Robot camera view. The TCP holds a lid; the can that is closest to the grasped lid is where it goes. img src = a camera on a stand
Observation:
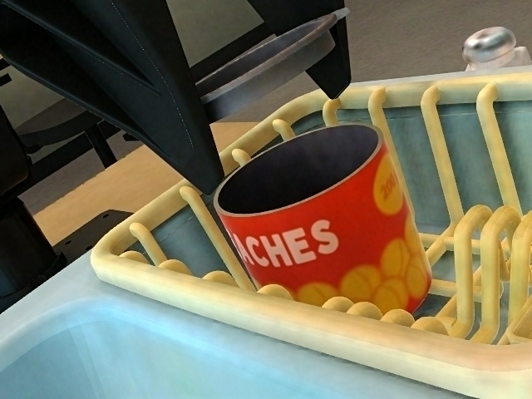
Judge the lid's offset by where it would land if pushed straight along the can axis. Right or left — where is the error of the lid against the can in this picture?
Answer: Left
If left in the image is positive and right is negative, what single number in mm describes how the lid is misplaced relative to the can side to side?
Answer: +2 mm
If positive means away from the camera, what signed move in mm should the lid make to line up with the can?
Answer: -2 mm
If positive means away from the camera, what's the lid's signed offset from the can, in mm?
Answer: +2 mm
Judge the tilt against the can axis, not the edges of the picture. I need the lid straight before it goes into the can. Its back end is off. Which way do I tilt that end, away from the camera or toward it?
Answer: Toward the camera.
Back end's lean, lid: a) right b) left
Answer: b
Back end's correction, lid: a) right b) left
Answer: a
